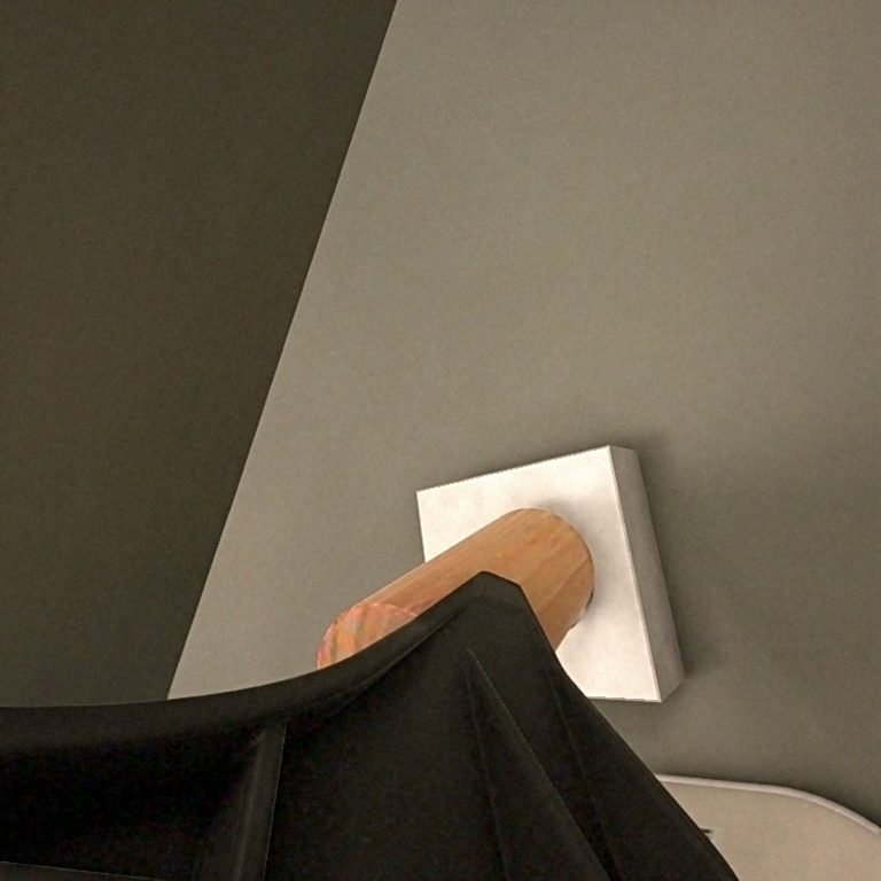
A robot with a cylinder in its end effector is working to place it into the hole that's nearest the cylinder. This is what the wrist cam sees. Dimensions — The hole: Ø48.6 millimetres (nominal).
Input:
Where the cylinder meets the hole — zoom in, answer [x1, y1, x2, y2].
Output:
[410, 400, 660, 650]
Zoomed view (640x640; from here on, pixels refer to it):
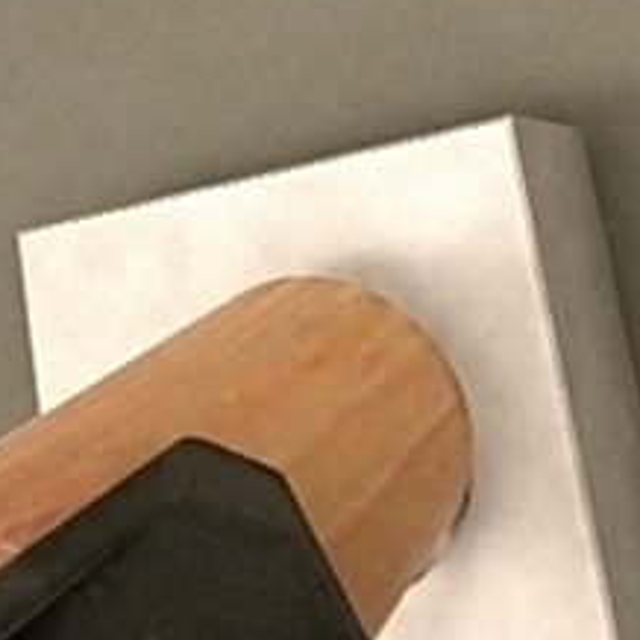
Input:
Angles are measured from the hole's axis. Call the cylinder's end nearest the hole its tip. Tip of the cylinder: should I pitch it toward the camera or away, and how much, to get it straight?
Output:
Toward, 6°
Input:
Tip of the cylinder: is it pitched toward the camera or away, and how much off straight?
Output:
Away, 6°
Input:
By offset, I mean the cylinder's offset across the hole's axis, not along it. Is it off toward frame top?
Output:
Yes
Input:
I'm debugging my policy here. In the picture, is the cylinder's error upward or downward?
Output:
Upward
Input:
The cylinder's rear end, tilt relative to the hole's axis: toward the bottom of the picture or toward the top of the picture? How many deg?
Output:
14° down
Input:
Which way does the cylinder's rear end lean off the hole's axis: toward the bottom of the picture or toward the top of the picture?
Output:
down
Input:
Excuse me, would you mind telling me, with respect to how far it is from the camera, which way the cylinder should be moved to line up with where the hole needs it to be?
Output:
Farther from the camera
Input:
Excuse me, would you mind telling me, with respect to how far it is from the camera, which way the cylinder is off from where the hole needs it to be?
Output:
Too near the camera
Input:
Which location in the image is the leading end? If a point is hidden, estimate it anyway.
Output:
(320, 423)
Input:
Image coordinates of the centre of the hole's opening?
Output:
(319, 439)
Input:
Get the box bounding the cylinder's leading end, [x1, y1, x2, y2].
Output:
[182, 275, 473, 570]
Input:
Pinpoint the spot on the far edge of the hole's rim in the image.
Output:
(191, 467)
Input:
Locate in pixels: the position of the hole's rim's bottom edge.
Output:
(361, 606)
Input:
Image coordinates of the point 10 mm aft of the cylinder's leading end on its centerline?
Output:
(296, 446)
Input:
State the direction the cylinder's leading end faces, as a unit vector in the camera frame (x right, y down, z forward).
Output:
[0.48, -0.11, 0.87]
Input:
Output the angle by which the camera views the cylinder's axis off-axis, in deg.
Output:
27
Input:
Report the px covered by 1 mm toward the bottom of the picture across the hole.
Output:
6.8
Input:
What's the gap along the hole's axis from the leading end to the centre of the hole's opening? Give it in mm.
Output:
9.4 mm
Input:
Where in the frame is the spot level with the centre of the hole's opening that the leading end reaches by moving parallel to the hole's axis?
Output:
(350, 417)
